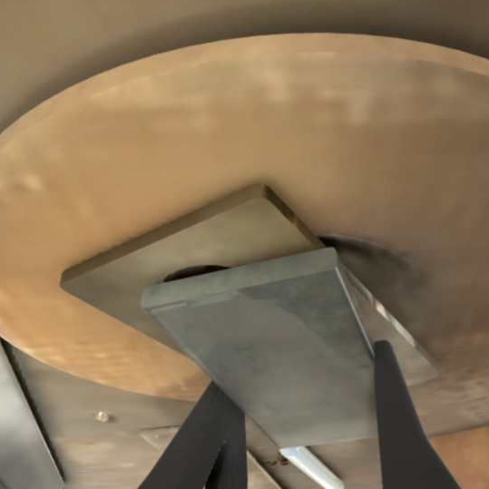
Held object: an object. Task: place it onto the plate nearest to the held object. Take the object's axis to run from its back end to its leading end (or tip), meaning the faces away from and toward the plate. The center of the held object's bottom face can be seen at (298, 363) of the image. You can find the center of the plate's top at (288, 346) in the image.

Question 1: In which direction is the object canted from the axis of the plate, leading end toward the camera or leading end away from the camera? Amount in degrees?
away, 6 degrees
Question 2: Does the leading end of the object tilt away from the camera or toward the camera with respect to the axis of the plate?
away
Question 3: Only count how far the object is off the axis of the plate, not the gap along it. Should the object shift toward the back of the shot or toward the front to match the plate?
Toward the back
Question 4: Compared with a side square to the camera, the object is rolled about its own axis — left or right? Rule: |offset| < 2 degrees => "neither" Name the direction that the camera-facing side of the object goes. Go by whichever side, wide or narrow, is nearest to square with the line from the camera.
left
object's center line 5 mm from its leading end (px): (299, 382)
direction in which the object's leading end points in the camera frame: [-0.01, -0.79, 0.62]
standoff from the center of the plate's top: 6 mm
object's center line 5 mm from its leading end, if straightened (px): (300, 383)
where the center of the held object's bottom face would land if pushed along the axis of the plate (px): (297, 340)
